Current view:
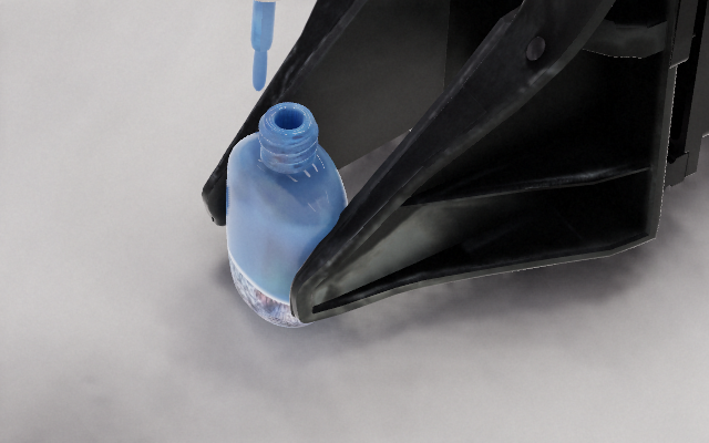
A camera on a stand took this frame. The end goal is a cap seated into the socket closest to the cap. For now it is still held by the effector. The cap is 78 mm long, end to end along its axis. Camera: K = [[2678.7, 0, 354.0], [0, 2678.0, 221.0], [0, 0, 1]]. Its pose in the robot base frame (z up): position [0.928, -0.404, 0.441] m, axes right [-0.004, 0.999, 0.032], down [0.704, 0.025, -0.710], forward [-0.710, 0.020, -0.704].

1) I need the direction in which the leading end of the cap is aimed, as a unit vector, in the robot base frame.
[-0.08, -0.04, -1.00]
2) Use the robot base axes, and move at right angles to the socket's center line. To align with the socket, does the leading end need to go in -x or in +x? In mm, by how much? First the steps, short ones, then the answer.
Move right ≈ 6.6 mm, along [-0.02, 1.00, 0.00]
Move away from the camera ≈ -7.2 mm, along [-1.00, -0.02, 0.00]
x: 6.6 × -0.02 + -7.2 × -1.0 = 7.1 mm
=> +x, 7.1 mm
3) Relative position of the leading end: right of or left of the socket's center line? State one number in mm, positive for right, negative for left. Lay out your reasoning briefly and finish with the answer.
Leading end at (258, 89), socket at (288, 118)
Gap along the axis ≈ 1.9 mm
Pushed straight in, it lands at (258, 95)
Its miss has a component of 30.9 px left
Scale that way ≈ 4.69 px/mm
Offset = 30.9 / 4.69 = 6.6 mm
=> -6.6
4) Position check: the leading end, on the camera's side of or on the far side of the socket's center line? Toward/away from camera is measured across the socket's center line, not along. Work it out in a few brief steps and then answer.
Leading end at (258, 89), socket at (288, 118)
Gap along the axis ≈ 1.9 mm
Pushed straight in, it lands at (258, 95)
Its miss has a component of 22.7 px away from the camera
Scale that way ≈ 3.16 px/mm
Offset = 22.7 / 3.16 = 7.2 mm
=> far side
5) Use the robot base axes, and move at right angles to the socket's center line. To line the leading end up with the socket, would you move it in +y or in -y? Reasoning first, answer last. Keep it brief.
Move right ≈ 6.6 mm, along [-0.02, 1.00, 0.00]
Move away from the camera ≈ -7.2 mm, along [-1.00, -0.02, 0.00]
y: 6.6 × 1.0 + -7.2 × -0.02 = 6.7 mm
=> +y
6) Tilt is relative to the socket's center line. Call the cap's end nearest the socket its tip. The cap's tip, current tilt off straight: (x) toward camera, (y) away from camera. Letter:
y
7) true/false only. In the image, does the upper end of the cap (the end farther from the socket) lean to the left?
false
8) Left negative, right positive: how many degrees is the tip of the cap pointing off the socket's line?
-2°
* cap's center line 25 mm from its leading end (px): (264, 6)
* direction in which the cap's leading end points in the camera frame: [-0.07, 0.65, 0.76]
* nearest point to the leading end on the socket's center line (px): (288, 112)
